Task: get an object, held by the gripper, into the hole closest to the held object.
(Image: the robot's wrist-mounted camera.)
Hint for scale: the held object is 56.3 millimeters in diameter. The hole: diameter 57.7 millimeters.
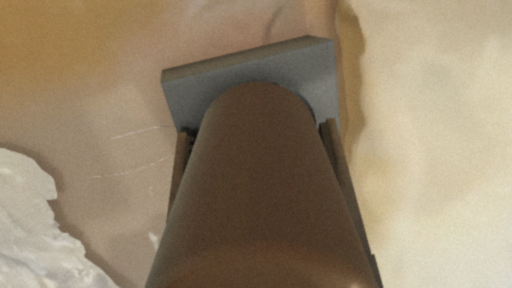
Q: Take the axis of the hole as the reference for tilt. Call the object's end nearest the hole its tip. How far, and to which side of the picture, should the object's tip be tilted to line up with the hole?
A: 15° to the left

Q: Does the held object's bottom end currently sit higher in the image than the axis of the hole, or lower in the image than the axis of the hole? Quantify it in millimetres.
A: higher, 3.2 mm

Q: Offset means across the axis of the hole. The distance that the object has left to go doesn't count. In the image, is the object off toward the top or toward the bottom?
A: Top

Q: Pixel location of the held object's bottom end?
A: (258,138)

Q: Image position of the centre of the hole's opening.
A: (265,138)

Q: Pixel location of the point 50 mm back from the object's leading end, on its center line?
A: (258,194)

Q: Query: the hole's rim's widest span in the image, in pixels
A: 111 px

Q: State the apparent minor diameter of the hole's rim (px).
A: 98 px

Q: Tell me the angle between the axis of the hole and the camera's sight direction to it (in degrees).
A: 27°

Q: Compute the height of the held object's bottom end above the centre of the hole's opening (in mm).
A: 6.7 mm

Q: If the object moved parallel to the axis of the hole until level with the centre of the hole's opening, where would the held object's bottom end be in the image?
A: (254,133)

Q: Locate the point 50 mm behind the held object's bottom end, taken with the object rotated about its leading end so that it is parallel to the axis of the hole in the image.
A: (295,191)

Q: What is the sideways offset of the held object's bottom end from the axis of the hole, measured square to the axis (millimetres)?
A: 6.4 mm
